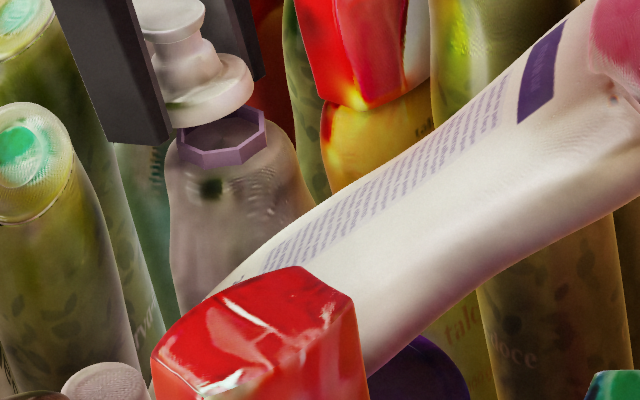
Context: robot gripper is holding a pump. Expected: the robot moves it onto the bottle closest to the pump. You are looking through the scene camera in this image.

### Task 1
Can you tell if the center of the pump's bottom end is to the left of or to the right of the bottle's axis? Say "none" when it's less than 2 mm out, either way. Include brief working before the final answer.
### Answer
Leading end at (200, 101), bottle at (219, 127)
Gap along the axis ≈ 6.6 mm
Pushed straight on, it lands at (204, 121)
Its miss has a component of 13.3 px left
Scale that way ≈ 3.59 px/mm
Offset = 13.3 / 3.59 = 3.7 mm
Final answer: left
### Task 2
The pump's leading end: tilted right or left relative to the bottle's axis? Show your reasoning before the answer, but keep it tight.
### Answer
Leading end at (200, 101)
20 mm back along its center line: (180, 37)
If it were straight, that would be at (187, 39)
The difference has a component of 7.2 px left
At about 3.69 px/mm, that's 7.2 / 3.69 = 2.0 mm
Its upper end leans asin(2.0 / 20) = 6° that way, so its leading end points right
Final answer: right
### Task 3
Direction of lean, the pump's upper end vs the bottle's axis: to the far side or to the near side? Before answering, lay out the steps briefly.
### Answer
If it were straight, the pump would be seen about 59° from end-on
It's seen about 65° from end-on
Its upper end leans 65 - 59 = 6° to the far side, so its leading end points to the near side
Final answer: far side
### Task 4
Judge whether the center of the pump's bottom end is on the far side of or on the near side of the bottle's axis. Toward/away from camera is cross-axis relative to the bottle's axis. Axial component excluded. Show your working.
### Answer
Leading end at (200, 101), bottle at (219, 127)
Gap along the axis ≈ 6.6 mm
Pushed straight on, it lands at (204, 121)
Its miss has a component of 8.9 px to the far side
Scale that way ≈ 1.92 px/mm
Offset = 8.9 / 1.92 = 4.6 mm
Final answer: far side
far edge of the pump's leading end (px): (196, 78)
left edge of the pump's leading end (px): (146, 117)
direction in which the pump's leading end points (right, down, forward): [0.24, 0.84, 0.49]
